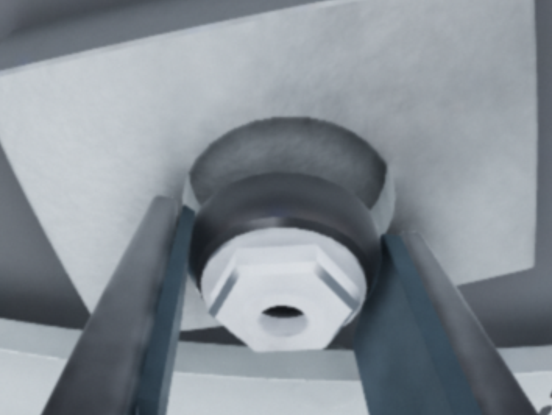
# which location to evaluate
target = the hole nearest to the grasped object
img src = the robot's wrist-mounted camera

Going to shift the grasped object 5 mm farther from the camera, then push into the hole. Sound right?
Not yet. That move goes the wrong way. Tilt the grasped object's back end 2 deg right, pivoting on its leading end. Shift the grasped object 5 mm closer to the camera. Then push it straight in.
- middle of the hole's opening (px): [289, 208]
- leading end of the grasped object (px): [284, 247]
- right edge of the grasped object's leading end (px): [380, 246]
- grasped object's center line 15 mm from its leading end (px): [282, 321]
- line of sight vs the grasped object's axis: 44 deg
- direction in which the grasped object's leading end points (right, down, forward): [-0.02, -0.49, 0.87]
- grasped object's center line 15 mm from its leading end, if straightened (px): [286, 319]
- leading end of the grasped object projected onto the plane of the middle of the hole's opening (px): [284, 231]
